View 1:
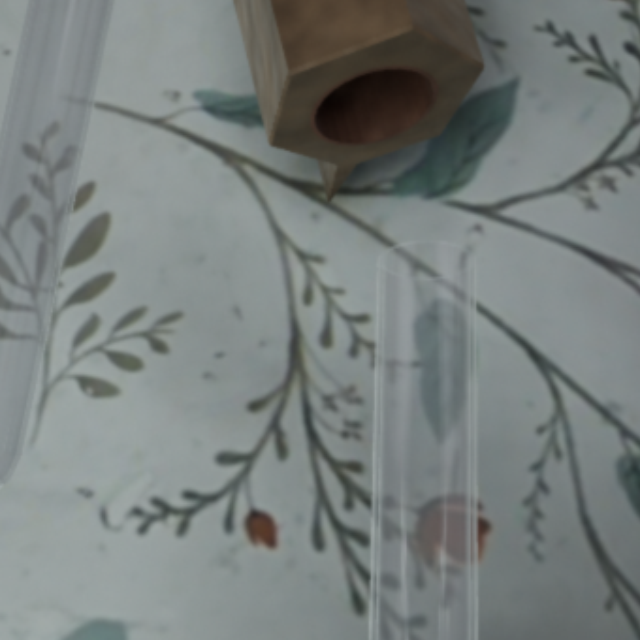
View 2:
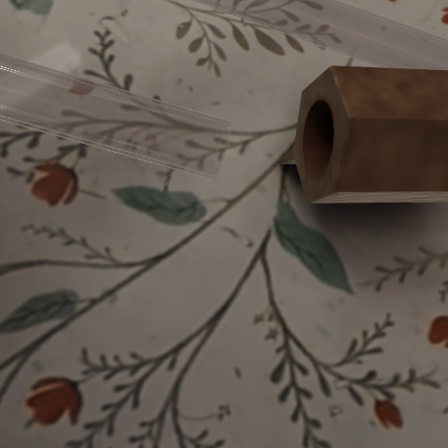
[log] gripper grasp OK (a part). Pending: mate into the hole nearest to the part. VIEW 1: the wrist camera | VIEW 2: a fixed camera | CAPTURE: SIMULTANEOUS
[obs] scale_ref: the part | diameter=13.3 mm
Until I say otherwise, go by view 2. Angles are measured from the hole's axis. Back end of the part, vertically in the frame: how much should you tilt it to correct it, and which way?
14.9°, down
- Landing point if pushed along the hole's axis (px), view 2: (314, 151)

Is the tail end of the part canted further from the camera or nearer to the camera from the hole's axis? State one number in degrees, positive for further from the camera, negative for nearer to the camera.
+5.6

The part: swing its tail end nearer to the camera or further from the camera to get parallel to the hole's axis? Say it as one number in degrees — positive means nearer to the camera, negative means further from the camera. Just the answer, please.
+5.6
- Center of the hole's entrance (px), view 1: (374, 108)
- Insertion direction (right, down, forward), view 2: [0.98, -0.03, 0.20]
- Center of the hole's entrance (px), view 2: (317, 138)

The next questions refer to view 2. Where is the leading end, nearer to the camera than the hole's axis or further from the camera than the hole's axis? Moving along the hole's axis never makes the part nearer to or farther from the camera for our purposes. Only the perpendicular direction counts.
Further
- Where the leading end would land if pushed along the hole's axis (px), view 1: (386, 117)
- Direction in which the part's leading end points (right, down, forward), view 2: [0.96, 0.24, 0.16]
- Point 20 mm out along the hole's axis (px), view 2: (232, 136)
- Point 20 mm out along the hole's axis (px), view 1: (411, 242)
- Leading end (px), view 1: (426, 261)
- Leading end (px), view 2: (221, 150)
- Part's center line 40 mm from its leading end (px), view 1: (423, 561)
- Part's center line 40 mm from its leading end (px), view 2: (41, 99)
